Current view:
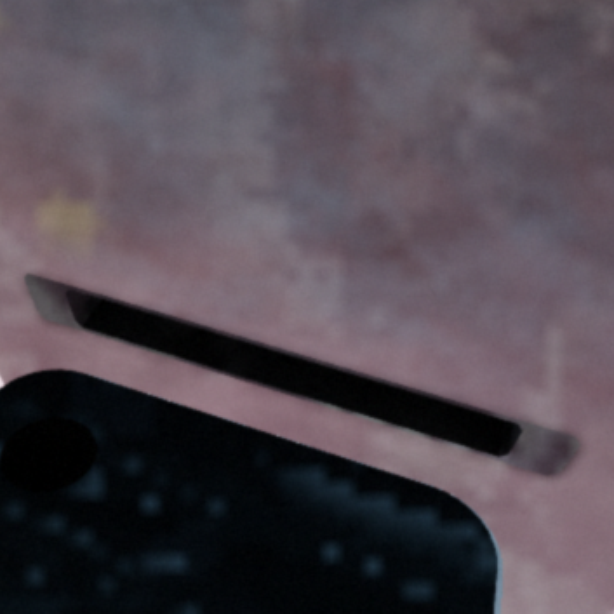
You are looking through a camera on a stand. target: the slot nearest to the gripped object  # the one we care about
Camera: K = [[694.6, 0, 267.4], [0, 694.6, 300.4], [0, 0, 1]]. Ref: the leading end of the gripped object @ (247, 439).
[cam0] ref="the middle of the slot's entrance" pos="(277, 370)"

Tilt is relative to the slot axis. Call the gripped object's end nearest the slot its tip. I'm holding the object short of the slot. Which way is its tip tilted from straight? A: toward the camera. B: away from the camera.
B
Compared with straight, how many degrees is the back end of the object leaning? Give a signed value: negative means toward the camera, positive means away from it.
-14°
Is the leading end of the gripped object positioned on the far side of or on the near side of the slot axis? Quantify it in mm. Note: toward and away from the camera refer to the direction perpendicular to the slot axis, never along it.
2.2 mm to the near side
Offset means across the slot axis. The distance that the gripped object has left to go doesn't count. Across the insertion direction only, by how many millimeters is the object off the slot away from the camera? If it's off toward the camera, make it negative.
-2.2 mm
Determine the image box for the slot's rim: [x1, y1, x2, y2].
[63, 287, 525, 459]
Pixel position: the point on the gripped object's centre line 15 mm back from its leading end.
(206, 524)
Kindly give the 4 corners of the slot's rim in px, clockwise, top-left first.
(63, 287), (525, 425), (505, 459), (76, 325)
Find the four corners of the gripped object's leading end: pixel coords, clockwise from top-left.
(55, 358), (471, 491), (455, 527), (60, 396)
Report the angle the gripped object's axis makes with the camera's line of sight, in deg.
51
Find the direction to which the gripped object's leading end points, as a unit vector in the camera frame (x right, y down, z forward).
[0.32, -0.56, 0.76]
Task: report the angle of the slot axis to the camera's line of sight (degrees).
59
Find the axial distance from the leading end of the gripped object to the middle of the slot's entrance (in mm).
13.9
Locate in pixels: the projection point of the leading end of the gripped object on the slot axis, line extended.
(245, 446)
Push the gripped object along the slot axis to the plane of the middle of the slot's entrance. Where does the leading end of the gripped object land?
(279, 363)
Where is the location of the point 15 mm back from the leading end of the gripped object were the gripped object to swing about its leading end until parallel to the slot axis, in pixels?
(206, 537)
